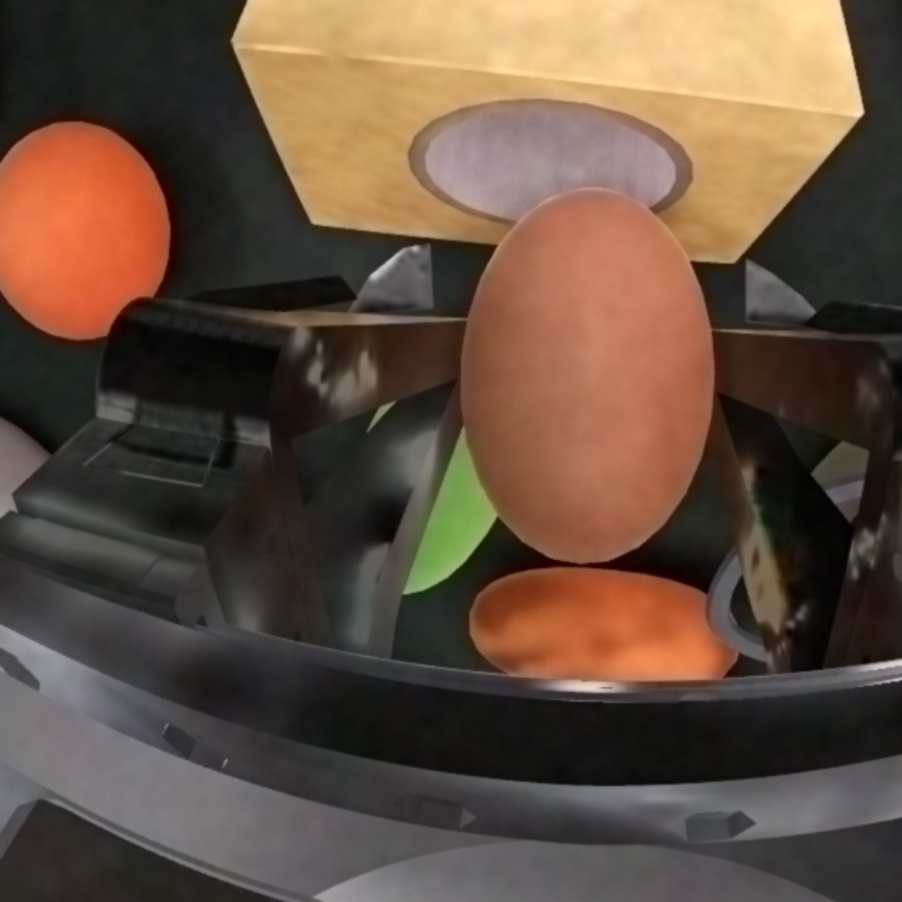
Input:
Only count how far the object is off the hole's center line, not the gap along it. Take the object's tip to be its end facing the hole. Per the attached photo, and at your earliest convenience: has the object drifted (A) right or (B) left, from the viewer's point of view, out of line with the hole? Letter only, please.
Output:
A
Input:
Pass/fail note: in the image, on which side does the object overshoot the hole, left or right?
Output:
Right
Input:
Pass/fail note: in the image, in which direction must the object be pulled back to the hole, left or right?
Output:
Left
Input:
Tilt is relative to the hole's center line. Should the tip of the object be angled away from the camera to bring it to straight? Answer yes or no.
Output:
yes
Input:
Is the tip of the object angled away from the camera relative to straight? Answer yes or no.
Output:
no
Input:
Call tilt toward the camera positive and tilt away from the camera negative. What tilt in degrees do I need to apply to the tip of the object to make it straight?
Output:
-5°
